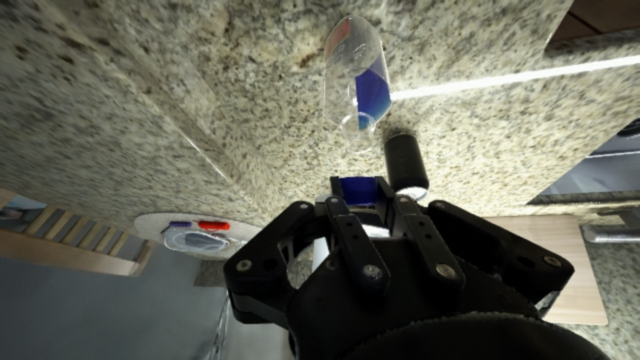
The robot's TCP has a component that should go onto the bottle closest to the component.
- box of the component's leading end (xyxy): [337, 176, 376, 181]
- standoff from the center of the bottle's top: 37.6 mm
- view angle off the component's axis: 82.8°
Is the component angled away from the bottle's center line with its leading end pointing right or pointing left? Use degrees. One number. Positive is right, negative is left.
2.2
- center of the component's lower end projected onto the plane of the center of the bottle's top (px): (354, 142)
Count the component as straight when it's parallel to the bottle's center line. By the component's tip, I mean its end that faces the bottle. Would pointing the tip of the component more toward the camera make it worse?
Yes
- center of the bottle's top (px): (358, 143)
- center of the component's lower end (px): (356, 179)
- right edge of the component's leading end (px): (376, 178)
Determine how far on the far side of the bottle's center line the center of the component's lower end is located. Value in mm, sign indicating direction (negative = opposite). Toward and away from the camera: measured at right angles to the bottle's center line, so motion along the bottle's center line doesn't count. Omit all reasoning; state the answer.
-1.6
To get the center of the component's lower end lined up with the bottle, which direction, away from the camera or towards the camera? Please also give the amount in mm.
1.6 mm away
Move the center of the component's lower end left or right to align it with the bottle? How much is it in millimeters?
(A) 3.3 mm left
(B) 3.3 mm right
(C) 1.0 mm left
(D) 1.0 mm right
B
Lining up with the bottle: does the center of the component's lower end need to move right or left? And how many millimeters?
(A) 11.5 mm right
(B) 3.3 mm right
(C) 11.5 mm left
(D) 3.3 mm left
B
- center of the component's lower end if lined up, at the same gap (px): (361, 179)
